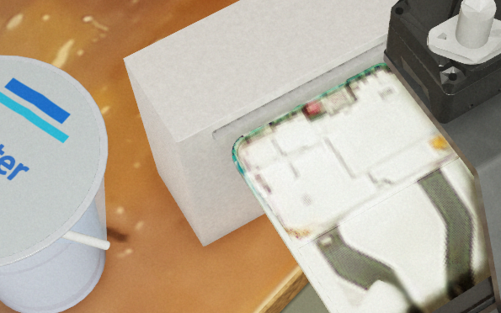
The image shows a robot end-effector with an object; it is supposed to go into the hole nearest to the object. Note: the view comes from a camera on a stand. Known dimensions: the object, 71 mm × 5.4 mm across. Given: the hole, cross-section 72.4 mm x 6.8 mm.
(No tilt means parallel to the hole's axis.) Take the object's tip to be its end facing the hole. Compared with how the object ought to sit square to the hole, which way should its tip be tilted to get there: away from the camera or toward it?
Away from the camera

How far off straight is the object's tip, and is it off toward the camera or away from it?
4°, toward the camera

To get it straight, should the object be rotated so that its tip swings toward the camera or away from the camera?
Away from the camera

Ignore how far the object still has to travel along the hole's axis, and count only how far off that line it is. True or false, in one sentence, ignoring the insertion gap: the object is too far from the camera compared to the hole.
True, it is too far from the camera.

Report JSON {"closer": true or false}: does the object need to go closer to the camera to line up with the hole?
{"closer": true}

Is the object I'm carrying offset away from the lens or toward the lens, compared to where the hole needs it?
It's offset away from the lens.
